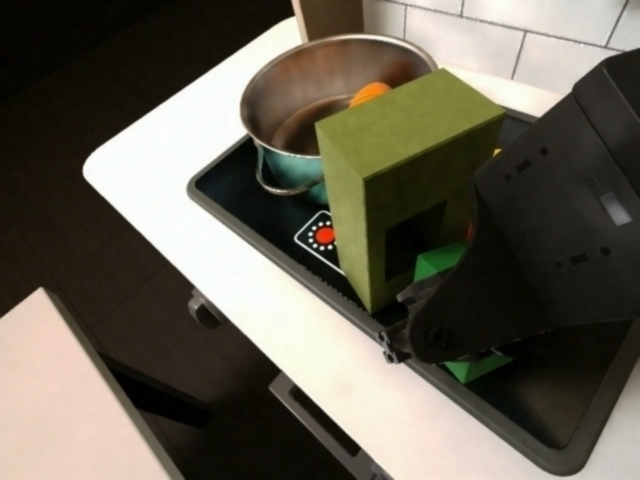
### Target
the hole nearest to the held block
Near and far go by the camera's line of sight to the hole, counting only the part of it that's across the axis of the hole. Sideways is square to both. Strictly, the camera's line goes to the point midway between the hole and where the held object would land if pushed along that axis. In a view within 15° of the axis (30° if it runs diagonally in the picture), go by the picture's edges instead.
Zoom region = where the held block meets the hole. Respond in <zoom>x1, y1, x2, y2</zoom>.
<zoom>340, 180, 550, 390</zoom>
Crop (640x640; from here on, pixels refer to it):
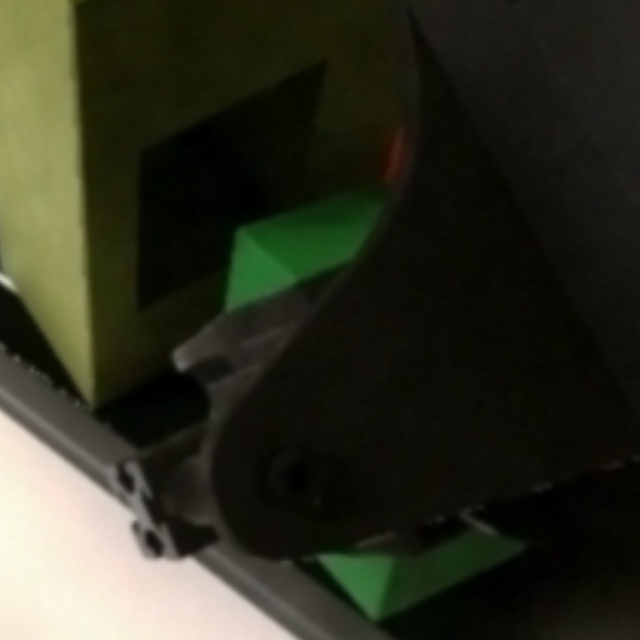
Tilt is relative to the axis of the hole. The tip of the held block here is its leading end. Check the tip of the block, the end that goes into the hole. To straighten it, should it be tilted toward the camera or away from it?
Toward the camera
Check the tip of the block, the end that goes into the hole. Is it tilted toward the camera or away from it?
Away from it
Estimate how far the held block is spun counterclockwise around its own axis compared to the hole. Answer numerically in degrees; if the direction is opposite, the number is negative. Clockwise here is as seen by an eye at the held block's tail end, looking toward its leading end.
-14.0
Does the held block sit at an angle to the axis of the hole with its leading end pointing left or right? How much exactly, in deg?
Left, 7.4°
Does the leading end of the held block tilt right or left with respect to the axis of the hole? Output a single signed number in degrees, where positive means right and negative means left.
-7.4
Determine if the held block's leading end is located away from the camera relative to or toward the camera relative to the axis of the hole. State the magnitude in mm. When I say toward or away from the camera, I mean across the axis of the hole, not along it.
Away, 18.8 mm
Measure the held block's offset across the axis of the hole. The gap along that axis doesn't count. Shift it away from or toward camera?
Toward
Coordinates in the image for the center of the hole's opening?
(224, 196)
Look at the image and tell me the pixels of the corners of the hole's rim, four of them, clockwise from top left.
(139, 151), (328, 57), (290, 231), (136, 312)
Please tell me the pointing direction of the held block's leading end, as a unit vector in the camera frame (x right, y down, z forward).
[-0.41, -0.50, 0.76]
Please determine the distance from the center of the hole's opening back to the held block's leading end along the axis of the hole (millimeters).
12.1 mm
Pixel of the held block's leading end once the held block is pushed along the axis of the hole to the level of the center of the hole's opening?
(243, 250)
